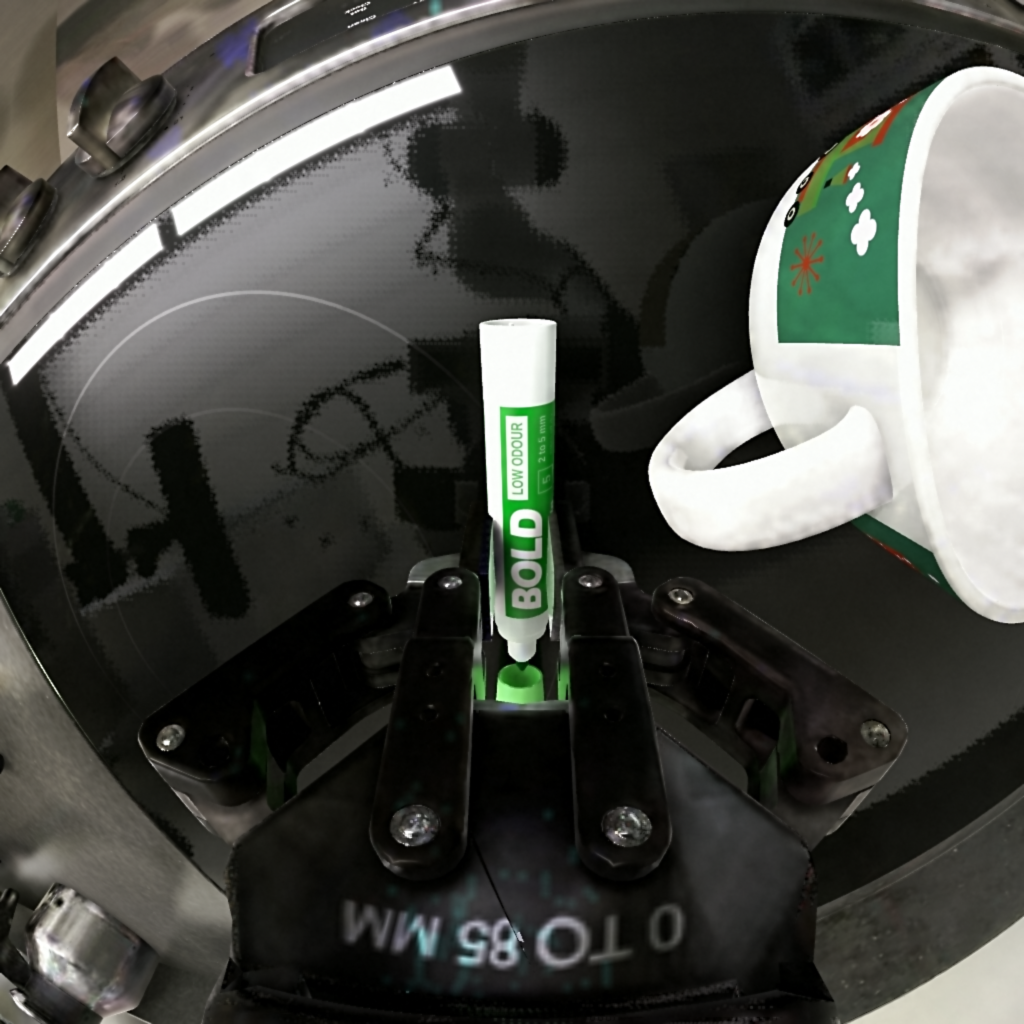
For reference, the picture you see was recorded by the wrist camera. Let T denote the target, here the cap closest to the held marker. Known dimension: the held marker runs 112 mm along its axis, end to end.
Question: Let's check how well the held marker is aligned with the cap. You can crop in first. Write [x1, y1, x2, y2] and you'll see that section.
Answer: [460, 560, 600, 700]
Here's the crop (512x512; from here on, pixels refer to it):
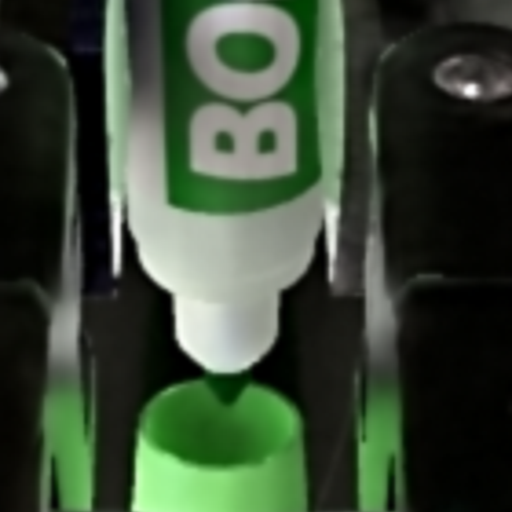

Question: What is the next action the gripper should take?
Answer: Swing the held marker's rear end 10° to the far side, pivoting on its leading end. Shift the held marker 2.6 mm to the near side. Then guide it straight in.

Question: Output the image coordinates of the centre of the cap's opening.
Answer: [220, 422]

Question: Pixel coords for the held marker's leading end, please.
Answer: [227, 400]

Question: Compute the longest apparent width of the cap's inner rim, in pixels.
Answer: 148

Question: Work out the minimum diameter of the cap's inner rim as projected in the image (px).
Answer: 85

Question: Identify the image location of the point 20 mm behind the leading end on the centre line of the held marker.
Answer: [225, 239]

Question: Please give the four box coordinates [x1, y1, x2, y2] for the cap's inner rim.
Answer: [146, 381, 294, 466]

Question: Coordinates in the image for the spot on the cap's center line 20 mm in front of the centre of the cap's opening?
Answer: [220, 239]

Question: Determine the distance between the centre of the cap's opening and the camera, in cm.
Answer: 17.5 cm

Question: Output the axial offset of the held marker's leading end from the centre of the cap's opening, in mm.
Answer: 0.8

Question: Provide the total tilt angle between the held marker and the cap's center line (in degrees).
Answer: 10
